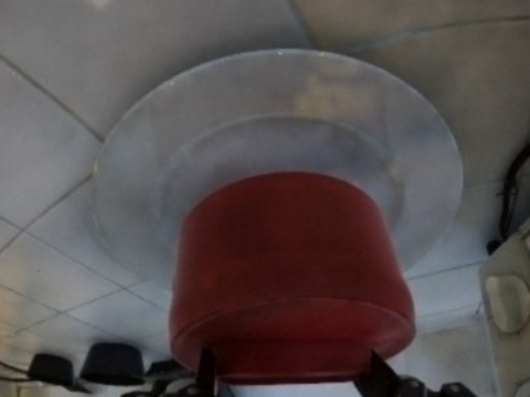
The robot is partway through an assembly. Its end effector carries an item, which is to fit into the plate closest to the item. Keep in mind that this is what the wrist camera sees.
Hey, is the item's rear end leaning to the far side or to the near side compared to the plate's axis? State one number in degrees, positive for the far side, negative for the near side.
-1.2
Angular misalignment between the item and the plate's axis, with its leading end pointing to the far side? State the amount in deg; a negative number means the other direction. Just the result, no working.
1.2
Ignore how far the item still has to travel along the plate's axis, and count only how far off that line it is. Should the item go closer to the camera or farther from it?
Closer
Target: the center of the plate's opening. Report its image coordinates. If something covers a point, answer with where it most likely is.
(281, 230)
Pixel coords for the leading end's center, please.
(282, 250)
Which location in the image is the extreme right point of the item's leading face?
(384, 243)
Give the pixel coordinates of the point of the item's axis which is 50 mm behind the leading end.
(290, 333)
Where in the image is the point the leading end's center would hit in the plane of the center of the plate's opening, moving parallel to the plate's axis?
(281, 236)
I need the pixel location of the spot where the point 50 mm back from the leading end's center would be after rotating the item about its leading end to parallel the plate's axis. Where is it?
(289, 334)
